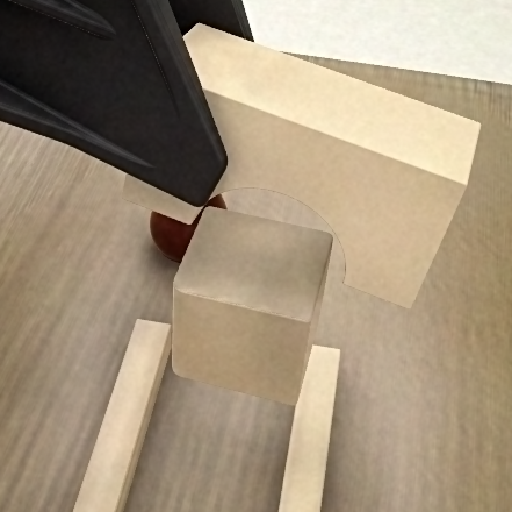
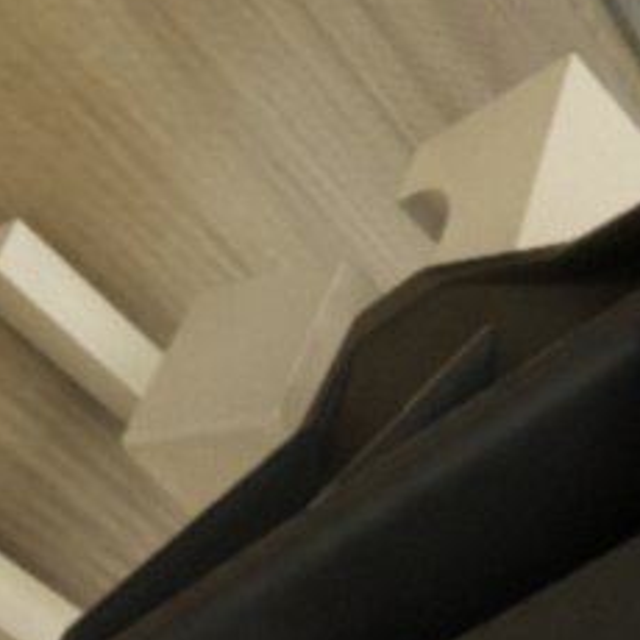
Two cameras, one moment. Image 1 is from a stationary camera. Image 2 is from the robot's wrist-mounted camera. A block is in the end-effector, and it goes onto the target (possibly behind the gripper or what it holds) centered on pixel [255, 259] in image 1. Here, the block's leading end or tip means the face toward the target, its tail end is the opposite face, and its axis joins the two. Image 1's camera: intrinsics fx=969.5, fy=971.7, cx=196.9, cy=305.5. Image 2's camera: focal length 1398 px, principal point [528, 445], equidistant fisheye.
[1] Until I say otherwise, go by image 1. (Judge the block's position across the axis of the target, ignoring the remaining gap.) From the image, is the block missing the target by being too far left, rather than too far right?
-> No
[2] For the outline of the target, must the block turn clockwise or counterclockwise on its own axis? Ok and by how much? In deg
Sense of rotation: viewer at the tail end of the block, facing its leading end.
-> 3° counterclockwise
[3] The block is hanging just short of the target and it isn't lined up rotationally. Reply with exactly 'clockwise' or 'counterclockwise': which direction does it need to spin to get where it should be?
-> counterclockwise
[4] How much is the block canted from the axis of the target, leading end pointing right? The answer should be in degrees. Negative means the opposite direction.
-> -10
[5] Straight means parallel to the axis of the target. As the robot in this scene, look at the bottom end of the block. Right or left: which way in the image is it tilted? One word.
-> left
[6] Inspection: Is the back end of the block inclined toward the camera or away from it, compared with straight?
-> The back end is inclined 11° away from the camera.
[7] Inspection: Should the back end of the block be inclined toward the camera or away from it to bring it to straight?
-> The back end should be inclined 11° toward the camera.
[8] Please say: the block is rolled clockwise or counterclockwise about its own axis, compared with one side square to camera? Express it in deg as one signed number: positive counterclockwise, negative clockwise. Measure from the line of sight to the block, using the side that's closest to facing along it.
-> -6
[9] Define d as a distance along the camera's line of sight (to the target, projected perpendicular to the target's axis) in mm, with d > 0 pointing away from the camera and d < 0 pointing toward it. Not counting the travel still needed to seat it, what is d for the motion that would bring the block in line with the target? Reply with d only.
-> -1
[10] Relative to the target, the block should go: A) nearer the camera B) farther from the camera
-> A
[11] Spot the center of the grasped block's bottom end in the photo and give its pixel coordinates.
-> [280, 220]
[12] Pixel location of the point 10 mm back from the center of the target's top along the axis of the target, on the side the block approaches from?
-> [258, 225]
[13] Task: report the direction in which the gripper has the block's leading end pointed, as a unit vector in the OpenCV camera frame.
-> [-0.22, 0.77, 0.60]
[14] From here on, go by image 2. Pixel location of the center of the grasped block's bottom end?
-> [435, 351]
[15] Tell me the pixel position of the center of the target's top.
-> [371, 396]
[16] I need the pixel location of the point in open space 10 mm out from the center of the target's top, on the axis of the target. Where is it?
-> [431, 387]
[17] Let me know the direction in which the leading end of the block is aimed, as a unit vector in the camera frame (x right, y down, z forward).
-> [-0.77, 0.35, 0.54]
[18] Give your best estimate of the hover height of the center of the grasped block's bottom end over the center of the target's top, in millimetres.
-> 11
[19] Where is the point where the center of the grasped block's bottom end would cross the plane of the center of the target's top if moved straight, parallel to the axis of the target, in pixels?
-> [372, 362]
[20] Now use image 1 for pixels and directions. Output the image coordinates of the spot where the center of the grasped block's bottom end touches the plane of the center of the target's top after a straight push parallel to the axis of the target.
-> [276, 256]
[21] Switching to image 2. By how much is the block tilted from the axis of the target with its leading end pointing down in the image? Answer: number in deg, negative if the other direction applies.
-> 14
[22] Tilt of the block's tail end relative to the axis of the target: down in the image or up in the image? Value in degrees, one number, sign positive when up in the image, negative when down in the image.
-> 14
